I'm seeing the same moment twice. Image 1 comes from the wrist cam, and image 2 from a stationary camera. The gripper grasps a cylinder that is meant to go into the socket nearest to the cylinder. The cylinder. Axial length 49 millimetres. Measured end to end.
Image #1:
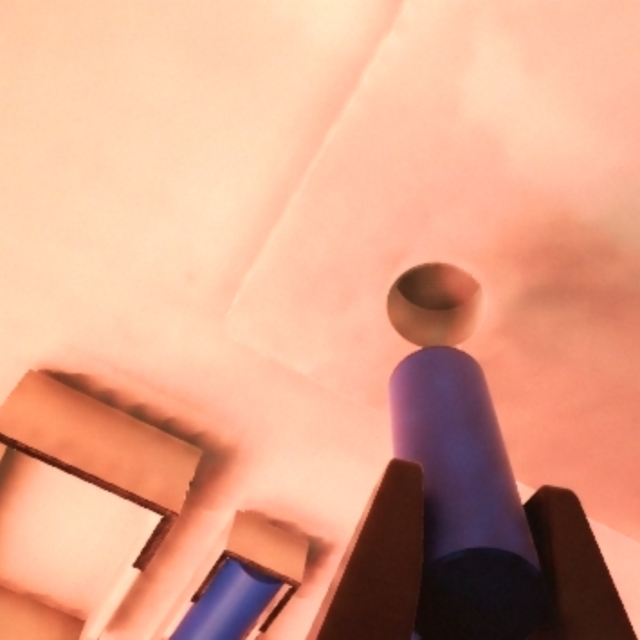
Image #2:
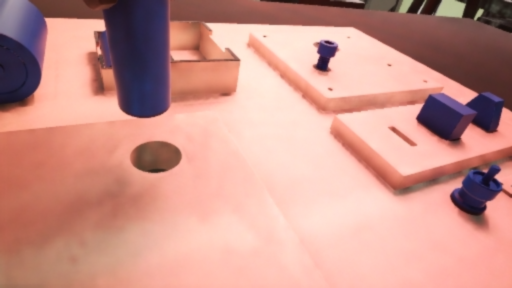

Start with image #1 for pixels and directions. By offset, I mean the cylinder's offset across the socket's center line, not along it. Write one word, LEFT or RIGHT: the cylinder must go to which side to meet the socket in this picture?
LEFT
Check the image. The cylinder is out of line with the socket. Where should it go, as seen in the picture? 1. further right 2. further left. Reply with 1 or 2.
2
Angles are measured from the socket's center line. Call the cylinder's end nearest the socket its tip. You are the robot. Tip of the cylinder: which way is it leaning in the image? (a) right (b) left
b
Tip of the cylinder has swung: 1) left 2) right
1
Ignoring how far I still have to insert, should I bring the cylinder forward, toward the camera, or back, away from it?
I should bring it forward.
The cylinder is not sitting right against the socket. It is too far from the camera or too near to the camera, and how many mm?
Too far from the camera, by 3.6 mm.
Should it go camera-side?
Yes.
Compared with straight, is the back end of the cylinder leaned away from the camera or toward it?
Toward the camera
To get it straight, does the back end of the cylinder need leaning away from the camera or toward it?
Away from the camera
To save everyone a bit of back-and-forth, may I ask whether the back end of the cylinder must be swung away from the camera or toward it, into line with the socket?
Away
